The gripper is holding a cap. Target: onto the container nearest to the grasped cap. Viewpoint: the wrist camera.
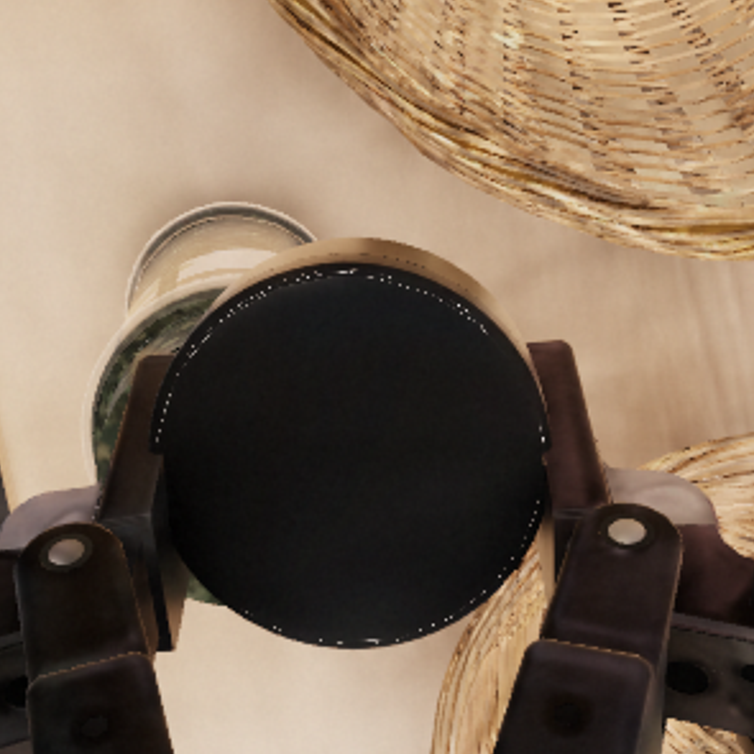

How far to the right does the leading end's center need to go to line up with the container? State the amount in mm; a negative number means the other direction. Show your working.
Leading end at (357, 418), container at (240, 472)
Gap along the axis ≈ 11.5 mm
Pushed straight on, it lands at (349, 395)
Its miss has a component of 120.2 px to the right
Scale that way ≈ 6.95 px/mm
Offset = 120.2 / 6.95 = 17.3 mm
Answer: -17.3
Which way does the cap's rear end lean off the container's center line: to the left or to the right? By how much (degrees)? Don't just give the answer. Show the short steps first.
Leading end at (357, 418)
10 mm back along its center line: (352, 440)
If it were straight, that would be at (364, 440)
The difference has a component of 11.7 px to the left
At about 7.79 px/mm, that's 11.7 / 7.79 = 1.5 mm
Its rear end leans asin(1.5 / 10) = 9° that way, so its leading end points to the right
Answer: left, 9°
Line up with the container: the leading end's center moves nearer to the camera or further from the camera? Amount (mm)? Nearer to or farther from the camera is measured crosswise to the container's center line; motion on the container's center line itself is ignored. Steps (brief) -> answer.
Leading end at (357, 418), container at (240, 472)
Gap along the axis ≈ 11.5 mm
Pushed straight on, it lands at (349, 395)
Its miss has a component of 56.5 px nearer to the camera
Scale that way ≈ 6.64 px/mm
Offset = 56.5 / 6.64 = 8.5 mm
Answer: further, 8.5 mm
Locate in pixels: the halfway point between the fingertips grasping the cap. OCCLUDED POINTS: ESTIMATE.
(361, 389)
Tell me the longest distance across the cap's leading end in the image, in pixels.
367 px
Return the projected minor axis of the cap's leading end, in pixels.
350 px
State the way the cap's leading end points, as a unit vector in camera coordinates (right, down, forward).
[0.05, -0.20, 0.98]
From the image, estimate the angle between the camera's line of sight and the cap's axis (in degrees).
17°
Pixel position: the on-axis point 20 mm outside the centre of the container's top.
(242, 522)
